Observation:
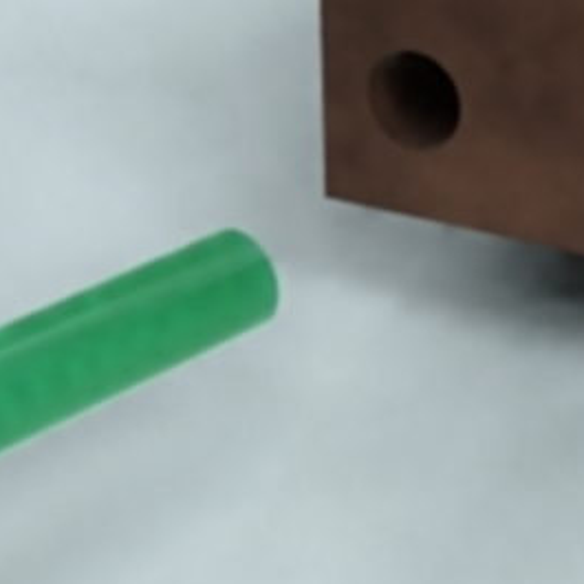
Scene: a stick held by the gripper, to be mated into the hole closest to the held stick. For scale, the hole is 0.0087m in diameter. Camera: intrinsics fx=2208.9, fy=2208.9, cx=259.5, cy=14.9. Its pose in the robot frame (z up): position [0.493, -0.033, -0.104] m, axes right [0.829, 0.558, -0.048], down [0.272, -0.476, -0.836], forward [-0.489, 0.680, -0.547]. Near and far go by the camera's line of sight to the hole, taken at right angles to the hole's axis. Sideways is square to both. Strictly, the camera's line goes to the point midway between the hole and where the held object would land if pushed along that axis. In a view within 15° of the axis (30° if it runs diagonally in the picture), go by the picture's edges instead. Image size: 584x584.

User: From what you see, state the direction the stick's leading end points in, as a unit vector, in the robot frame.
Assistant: [0.15, 0.96, -0.22]
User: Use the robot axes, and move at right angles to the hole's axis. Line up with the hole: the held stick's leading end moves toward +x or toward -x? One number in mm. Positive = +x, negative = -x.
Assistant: 0
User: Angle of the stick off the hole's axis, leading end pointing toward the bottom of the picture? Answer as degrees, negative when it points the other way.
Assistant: 6
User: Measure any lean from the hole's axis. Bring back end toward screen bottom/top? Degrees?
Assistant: Toward screen bottom, 6°
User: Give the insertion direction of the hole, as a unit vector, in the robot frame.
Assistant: [0.00, 0.97, -0.23]
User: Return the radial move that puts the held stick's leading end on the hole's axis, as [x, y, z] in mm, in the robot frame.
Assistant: [0.1, 1.5, 6.4]
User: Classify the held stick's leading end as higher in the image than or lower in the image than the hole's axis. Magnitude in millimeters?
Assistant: 5 mm lower
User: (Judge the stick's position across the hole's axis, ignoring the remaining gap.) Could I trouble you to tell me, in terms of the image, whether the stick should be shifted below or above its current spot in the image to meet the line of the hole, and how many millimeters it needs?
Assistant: Above, 5 mm
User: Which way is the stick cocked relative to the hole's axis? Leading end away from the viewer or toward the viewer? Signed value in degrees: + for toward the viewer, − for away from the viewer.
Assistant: 7
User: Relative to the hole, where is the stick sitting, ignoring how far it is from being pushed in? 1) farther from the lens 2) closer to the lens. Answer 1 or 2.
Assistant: 1
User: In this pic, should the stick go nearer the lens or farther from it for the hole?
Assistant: Nearer
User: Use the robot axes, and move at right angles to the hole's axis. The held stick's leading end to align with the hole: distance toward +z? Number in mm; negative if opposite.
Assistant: 6
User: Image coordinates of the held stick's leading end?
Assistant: [239, 278]
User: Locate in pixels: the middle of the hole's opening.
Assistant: [413, 100]
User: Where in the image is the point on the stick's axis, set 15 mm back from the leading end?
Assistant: [91, 347]
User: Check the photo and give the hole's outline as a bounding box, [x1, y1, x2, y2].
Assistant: [367, 50, 460, 150]
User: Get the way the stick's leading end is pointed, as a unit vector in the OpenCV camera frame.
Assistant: [0.68, -0.23, 0.70]
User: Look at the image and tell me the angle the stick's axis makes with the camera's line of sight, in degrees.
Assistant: 49
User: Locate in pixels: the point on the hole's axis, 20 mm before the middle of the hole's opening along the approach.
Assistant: [278, 181]
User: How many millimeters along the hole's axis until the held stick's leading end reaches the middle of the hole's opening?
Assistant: 24 mm
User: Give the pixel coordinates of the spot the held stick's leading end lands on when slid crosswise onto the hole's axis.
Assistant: [248, 200]
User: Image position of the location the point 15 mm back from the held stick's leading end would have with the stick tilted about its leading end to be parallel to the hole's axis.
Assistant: [116, 358]
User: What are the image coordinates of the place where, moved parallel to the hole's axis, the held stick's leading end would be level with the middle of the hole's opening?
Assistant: [403, 172]
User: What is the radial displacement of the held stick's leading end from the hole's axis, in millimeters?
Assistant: 7
